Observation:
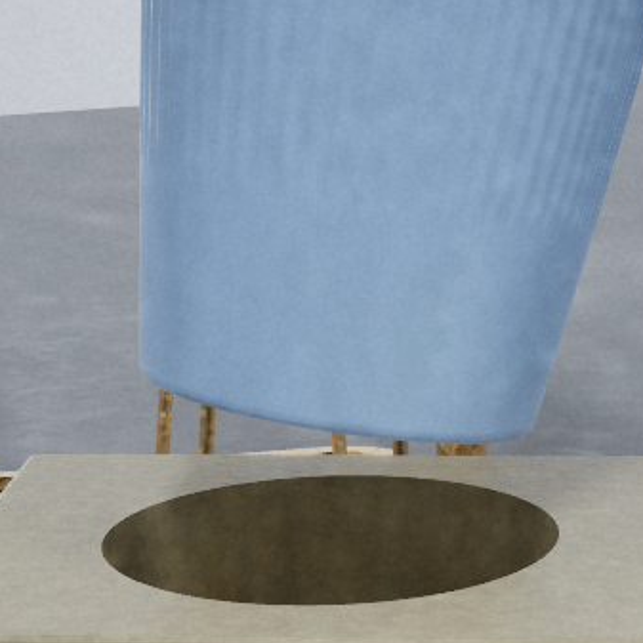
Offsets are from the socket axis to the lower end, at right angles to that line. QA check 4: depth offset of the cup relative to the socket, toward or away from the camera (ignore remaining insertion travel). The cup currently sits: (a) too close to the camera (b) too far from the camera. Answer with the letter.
b
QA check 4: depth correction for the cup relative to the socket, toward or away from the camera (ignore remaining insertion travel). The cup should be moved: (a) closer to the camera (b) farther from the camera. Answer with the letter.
a
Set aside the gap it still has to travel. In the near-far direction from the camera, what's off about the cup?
It's too far from the camera.
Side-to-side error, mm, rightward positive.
1.4 mm
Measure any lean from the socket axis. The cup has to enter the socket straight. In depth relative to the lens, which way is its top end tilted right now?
Away from the lens
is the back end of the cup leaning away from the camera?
yes
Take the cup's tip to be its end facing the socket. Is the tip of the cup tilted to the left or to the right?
The tip is tilted to the left.
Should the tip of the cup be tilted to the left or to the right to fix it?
The tip should be tilted to the right.
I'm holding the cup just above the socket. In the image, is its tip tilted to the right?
No
